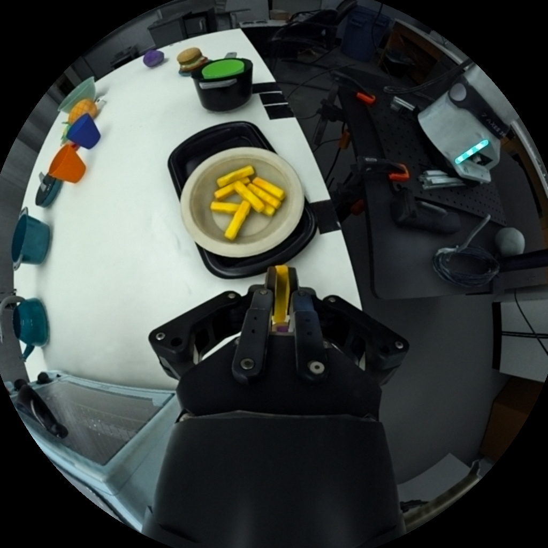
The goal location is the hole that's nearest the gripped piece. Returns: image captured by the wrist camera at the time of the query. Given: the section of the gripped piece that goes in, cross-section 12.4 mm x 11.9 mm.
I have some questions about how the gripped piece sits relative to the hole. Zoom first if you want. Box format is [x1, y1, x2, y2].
[230, 260, 330, 360]
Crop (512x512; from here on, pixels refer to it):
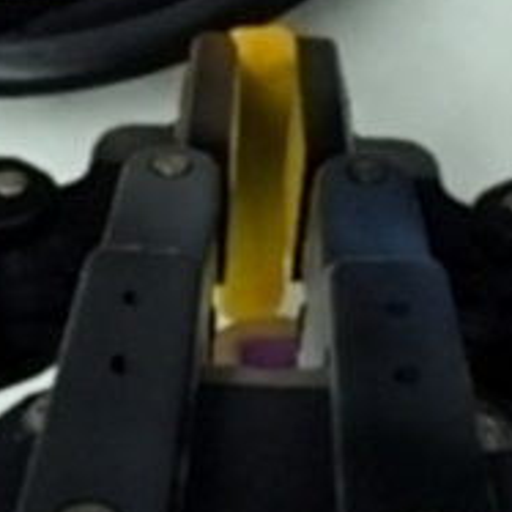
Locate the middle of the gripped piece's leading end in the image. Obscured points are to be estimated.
(245, 303)
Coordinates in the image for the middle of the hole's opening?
(276, 364)
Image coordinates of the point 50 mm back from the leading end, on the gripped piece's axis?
(263, 57)
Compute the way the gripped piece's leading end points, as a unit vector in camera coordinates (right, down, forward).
[-0.05, 0.88, 0.47]
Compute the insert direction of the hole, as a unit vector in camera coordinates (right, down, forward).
[-0.06, 0.88, 0.48]
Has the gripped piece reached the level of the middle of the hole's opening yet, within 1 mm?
no
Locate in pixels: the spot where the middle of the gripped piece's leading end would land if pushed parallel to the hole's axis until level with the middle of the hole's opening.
(237, 377)
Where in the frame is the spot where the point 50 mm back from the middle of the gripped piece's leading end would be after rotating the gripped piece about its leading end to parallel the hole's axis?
(268, 59)
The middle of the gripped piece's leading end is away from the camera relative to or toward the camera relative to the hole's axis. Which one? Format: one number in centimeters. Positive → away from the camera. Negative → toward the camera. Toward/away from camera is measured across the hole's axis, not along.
-0.48
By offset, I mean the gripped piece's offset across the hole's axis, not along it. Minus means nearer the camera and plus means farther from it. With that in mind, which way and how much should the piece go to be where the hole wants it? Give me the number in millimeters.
+4.8 mm
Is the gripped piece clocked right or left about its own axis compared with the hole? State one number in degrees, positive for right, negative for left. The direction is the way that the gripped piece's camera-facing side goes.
11
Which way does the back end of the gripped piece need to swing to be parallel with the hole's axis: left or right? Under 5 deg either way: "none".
none
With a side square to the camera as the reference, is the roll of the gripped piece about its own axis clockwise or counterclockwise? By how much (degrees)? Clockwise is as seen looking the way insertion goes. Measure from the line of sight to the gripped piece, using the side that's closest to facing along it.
counterclockwise, 16 deg
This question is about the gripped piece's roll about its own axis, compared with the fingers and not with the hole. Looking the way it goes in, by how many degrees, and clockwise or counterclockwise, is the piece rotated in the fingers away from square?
It's rotated 14° counterclockwise away from square.
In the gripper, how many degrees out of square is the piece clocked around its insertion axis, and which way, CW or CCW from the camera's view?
14° CCW
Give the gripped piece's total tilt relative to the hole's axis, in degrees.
1 deg
